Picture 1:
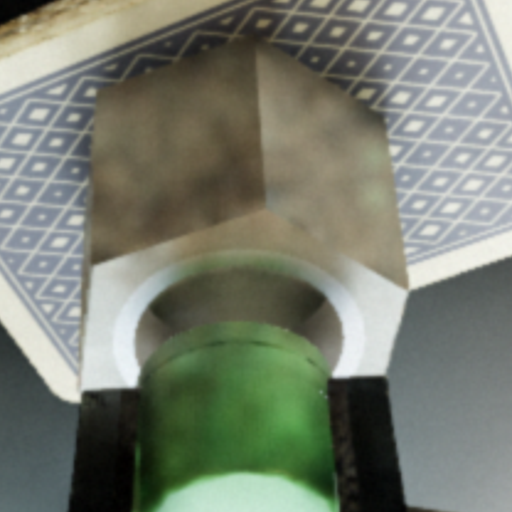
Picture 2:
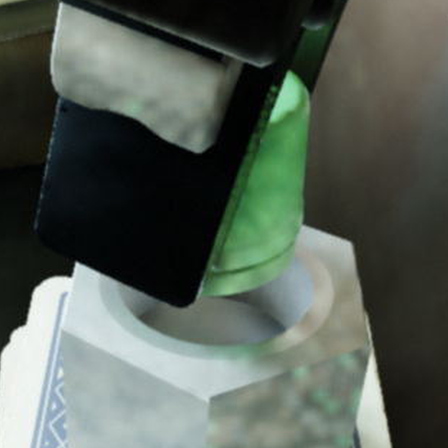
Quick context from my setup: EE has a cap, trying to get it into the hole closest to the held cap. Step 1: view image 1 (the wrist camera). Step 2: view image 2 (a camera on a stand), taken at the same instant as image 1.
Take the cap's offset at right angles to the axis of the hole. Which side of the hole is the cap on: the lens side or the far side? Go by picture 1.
the far side

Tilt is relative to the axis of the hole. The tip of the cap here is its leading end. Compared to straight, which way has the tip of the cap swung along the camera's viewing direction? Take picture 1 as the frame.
Toward the camera

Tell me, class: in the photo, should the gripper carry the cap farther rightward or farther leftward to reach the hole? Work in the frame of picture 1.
It should carry it farther rightward.
